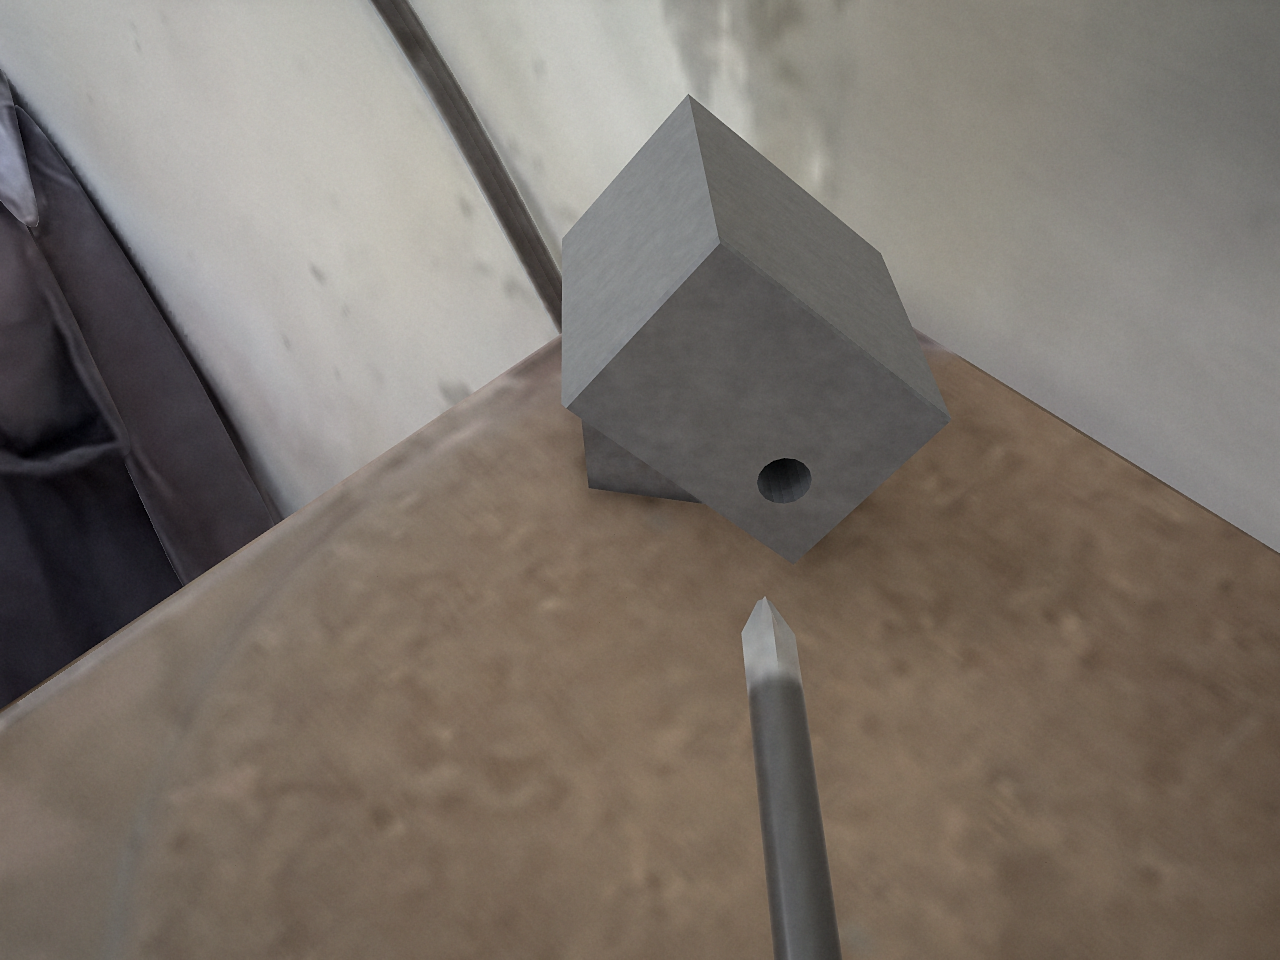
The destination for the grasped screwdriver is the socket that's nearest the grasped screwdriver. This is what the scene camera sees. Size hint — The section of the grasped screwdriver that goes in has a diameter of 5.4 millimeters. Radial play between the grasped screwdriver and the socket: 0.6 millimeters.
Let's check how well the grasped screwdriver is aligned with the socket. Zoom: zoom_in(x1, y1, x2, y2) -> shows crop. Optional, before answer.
zoom_in(540, 280, 1020, 760)
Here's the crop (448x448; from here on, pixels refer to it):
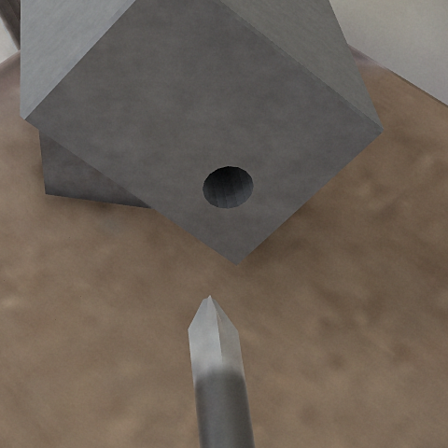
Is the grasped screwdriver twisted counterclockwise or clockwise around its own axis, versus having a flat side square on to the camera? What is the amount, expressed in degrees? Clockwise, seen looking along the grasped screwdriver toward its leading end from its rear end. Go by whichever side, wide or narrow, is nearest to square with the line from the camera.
Counterclockwise, 35°
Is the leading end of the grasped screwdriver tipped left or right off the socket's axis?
Right
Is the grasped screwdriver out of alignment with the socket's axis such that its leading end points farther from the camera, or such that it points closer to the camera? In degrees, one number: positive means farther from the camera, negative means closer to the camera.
-2
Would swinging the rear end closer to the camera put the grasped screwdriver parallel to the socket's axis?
Yes
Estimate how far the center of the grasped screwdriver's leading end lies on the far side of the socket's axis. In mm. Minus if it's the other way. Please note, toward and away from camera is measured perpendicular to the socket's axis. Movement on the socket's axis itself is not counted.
-4.5
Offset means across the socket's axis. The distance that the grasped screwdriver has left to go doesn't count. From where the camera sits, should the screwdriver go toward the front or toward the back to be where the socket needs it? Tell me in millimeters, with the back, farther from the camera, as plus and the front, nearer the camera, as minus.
+4.5 mm
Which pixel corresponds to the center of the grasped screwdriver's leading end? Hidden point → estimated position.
x=209, y=299
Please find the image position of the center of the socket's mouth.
x=228, y=187
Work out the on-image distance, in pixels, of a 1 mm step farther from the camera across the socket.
6.4
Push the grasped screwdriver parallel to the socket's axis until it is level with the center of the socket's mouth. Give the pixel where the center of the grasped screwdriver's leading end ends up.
x=185, y=166
